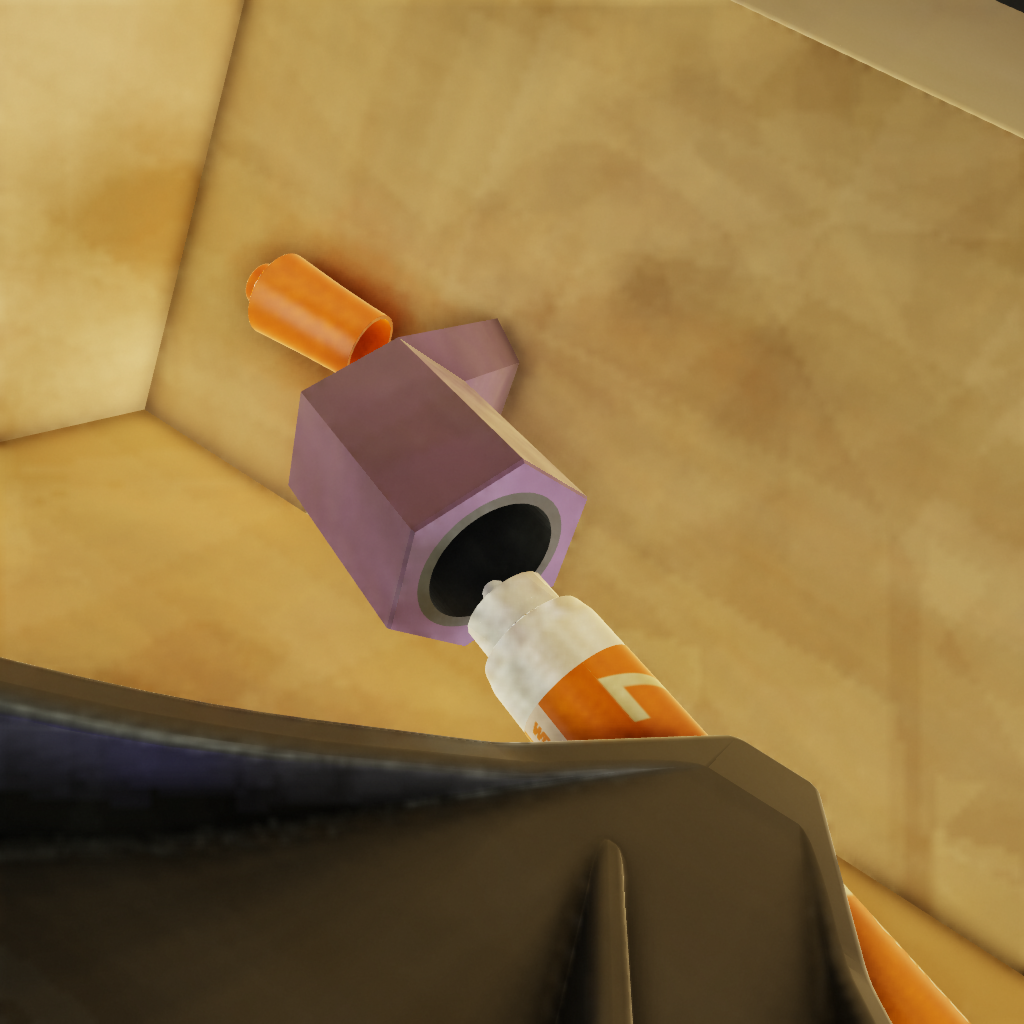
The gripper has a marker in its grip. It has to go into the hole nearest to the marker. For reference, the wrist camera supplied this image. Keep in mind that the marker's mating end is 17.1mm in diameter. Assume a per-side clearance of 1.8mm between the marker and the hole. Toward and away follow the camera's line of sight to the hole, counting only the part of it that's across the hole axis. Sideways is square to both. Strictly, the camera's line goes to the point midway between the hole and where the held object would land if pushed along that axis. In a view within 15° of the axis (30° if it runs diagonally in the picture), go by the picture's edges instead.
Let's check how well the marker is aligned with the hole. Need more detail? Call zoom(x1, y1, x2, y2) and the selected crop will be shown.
zoom(290, 390, 690, 790)
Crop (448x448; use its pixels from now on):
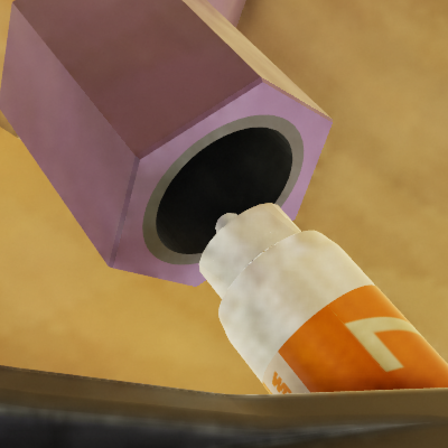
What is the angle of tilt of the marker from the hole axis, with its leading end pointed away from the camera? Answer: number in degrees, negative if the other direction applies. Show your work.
If it were straight, the marker would be seen about 57° from end-on
It's seen about 64° from end-on
Its tail end leans 64 - 57 = 7° away from the camera, so its leading end points toward the camera
Answer: -7
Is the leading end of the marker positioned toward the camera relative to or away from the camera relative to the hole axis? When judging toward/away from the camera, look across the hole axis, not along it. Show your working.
Leading end at [221, 217], hole at [226, 192]
Gap along the axis ≈ 3.4 mm
Pushed straight in, it lands at [207, 200]
Its miss has a component of 6.5 px toward the camera
Scale that way ≈ 4.44 px/mm
Offset = 6.5 / 4.44 = 1.5 mm
Answer: Toward
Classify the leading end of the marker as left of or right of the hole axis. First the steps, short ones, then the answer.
Leading end at [221, 217], hole at [226, 192]
Gap along the axis ≈ 3.4 mm
Pushed straight in, it lands at [207, 200]
Its miss has a component of 19.5 px left
Scale that way ≈ 7.84 px/mm
Offset = 19.5 / 7.84 = 2.5 mm
Answer: Left
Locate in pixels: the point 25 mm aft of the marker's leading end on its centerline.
[351, 371]
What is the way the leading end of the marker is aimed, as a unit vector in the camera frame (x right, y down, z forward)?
[-0.59, -0.65, 0.48]
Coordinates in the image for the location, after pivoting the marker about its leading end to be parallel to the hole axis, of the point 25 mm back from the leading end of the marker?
[345, 365]
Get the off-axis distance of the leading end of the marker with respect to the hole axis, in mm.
2.9 mm
